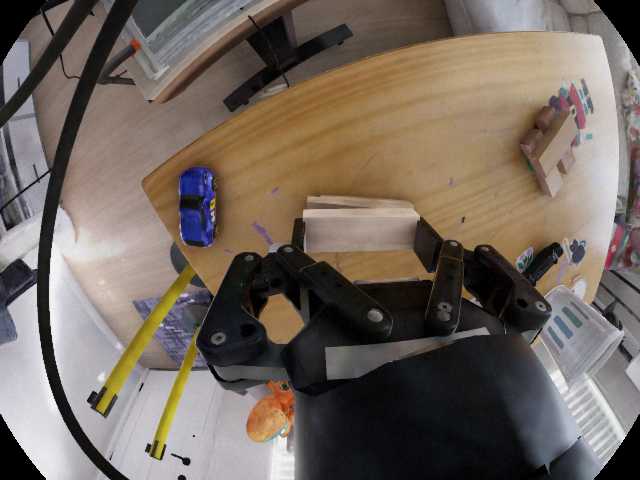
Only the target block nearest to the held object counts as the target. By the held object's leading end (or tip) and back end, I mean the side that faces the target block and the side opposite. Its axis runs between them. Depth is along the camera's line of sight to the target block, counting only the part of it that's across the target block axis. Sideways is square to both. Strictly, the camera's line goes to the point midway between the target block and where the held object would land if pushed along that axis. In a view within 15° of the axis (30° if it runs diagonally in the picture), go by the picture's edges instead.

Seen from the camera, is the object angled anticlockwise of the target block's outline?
Yes
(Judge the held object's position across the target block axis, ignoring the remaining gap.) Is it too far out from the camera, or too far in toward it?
Too far in toward the camera, 2 mm.
